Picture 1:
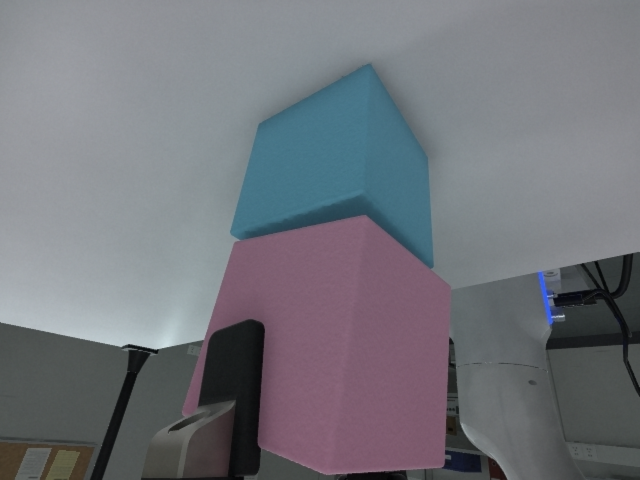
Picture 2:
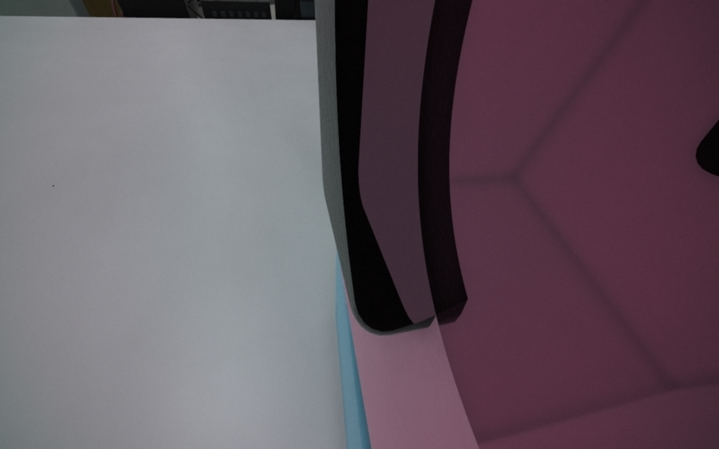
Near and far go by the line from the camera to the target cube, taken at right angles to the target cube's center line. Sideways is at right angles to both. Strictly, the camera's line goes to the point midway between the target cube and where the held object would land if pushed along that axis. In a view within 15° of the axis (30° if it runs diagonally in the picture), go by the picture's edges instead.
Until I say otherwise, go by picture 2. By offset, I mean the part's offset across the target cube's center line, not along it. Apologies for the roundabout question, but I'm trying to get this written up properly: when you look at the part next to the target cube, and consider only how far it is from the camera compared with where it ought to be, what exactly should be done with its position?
Move it closer to the camera
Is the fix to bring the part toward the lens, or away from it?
Toward the lens, 2.9 mm.
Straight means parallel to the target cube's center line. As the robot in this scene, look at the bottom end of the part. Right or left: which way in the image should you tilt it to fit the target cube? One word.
right
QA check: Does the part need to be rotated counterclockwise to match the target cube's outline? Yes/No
No
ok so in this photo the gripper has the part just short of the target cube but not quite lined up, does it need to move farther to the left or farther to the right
farther to the right
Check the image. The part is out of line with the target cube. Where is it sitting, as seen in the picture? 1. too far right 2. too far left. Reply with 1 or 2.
2
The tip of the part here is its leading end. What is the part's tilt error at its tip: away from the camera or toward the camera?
The tip is off by 3° away from the camera.
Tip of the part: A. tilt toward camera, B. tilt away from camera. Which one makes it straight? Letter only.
A
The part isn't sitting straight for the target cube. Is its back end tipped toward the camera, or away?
Toward
